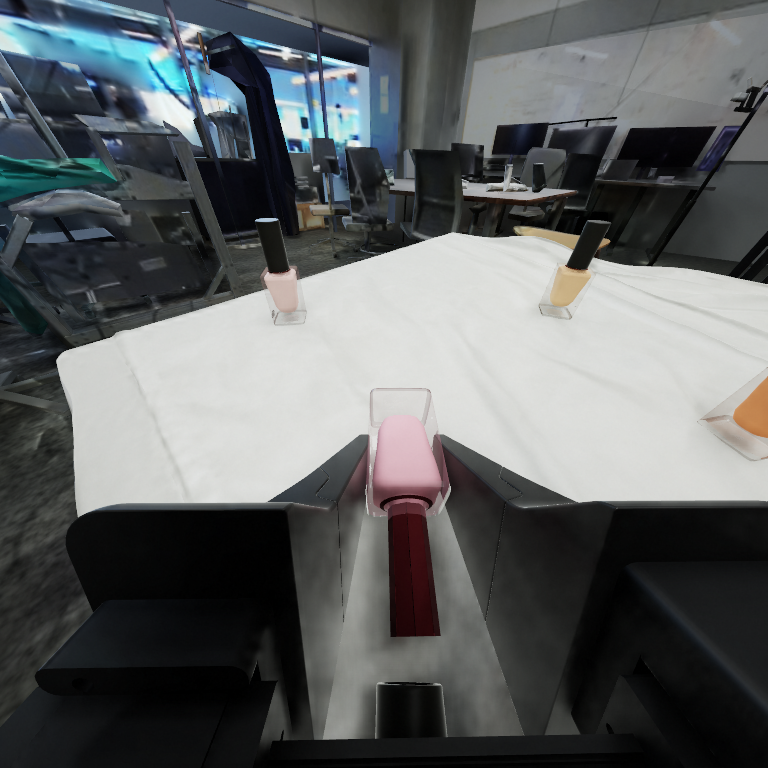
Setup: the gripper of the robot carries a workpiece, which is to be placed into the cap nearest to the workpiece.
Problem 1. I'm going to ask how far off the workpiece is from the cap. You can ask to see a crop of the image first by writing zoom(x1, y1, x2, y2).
zoom(240, 420, 570, 750)
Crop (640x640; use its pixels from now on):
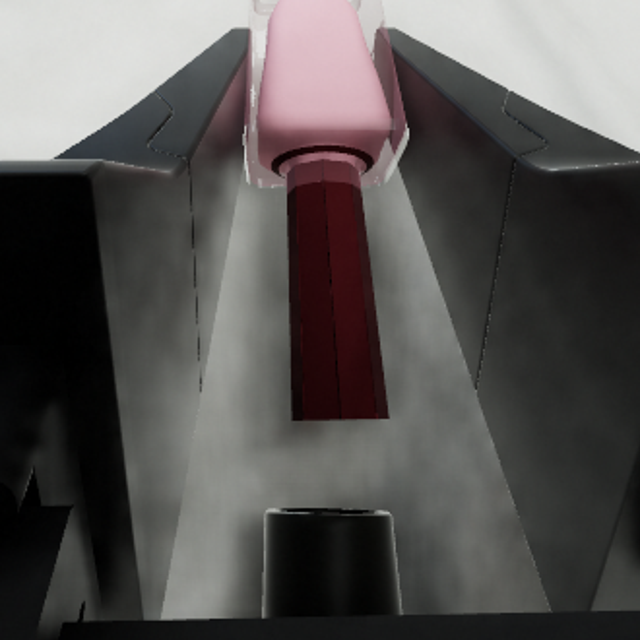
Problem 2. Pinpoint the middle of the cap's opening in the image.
(327, 511)
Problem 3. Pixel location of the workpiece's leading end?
(340, 419)
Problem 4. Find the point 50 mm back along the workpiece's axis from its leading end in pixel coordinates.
(315, 73)
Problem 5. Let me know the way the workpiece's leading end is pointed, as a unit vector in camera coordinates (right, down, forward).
[0.01, 0.71, -0.71]
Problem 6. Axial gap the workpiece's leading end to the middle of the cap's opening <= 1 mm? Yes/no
No
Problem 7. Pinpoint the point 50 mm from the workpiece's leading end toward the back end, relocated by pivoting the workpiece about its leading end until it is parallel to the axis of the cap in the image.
(320, 80)
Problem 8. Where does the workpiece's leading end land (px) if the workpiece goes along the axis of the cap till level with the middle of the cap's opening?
(345, 515)
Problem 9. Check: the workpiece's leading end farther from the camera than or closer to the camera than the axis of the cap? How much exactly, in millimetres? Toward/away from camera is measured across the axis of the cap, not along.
Can't tell exactly from this view: somewhere between 17.0 mm closer and 6.0 mm farther. A closer look or another angle would help.
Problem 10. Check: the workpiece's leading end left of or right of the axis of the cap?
Right
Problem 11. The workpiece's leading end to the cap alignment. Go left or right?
Left
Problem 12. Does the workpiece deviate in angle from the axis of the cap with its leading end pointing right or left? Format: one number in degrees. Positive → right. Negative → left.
1
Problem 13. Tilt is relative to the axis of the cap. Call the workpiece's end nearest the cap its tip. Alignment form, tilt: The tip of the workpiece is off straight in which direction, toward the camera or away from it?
The tip is off straight by 3° away from the camera.
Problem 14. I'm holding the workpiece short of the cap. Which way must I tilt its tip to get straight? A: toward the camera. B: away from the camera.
A
